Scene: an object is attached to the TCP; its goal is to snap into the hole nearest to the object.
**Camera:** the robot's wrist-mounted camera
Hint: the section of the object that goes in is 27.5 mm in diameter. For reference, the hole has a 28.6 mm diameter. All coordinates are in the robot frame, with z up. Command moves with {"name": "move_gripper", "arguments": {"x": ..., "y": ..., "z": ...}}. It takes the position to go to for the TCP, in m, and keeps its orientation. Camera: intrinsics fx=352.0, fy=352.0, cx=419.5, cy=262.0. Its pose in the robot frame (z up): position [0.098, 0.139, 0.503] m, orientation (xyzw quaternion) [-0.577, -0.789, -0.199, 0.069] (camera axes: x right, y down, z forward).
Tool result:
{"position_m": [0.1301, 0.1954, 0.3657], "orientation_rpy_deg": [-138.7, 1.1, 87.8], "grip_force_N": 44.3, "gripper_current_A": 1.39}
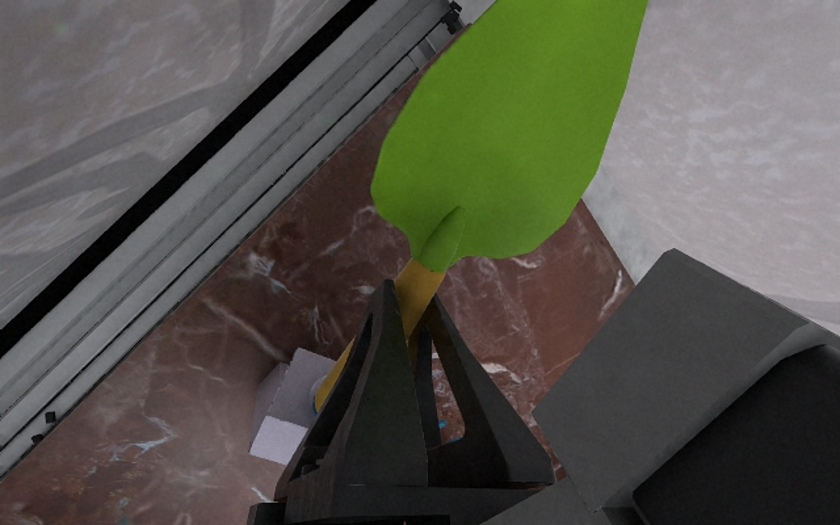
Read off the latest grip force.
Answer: 44.3 N
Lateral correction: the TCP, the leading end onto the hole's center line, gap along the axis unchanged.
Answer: {"name": "move_gripper", "arguments": {"x": 0.1256, "y": 0.1965, "z": 0.3582}}
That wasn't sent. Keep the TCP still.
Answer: {"name": "move_gripper", "arguments": {"x": 0.1301, "y": 0.1954, "z": 0.3657}}
